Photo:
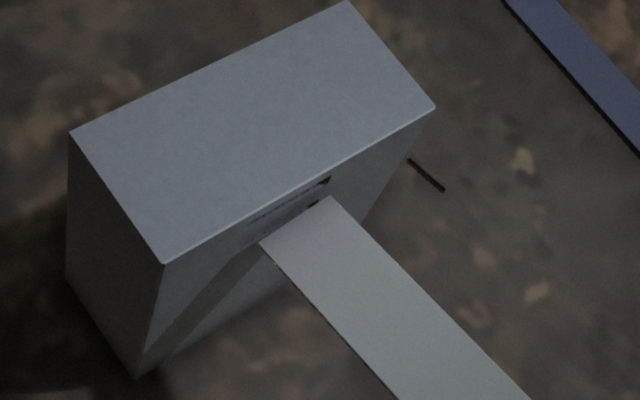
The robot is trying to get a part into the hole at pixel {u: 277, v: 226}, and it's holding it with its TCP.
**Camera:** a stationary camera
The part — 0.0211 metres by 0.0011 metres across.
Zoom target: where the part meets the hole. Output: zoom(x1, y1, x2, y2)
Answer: zoom(180, 30, 550, 400)
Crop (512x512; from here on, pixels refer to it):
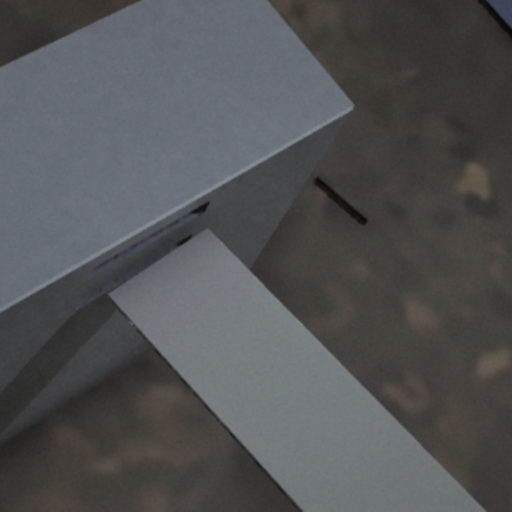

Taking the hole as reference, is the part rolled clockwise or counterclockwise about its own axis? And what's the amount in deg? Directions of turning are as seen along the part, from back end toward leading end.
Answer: 8° counterclockwise

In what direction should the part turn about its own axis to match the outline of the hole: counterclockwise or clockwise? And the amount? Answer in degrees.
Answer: 8° clockwise

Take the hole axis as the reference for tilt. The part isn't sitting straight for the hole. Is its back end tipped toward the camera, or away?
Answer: Toward

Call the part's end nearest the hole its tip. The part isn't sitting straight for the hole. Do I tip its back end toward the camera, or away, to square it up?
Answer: Away

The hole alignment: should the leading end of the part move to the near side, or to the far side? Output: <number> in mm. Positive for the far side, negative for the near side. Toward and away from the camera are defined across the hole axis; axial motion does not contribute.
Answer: 4.9

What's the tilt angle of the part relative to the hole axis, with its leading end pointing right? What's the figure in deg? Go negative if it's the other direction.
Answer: -6

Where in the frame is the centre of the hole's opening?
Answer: (135, 271)

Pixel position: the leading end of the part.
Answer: (157, 262)

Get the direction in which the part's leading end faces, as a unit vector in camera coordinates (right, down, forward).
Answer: [-0.62, -0.63, 0.47]

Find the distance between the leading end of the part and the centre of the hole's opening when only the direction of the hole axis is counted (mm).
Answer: 2.2

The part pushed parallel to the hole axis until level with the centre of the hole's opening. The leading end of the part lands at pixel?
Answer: (150, 251)

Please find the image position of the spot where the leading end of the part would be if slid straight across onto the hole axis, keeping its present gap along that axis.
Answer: (142, 282)
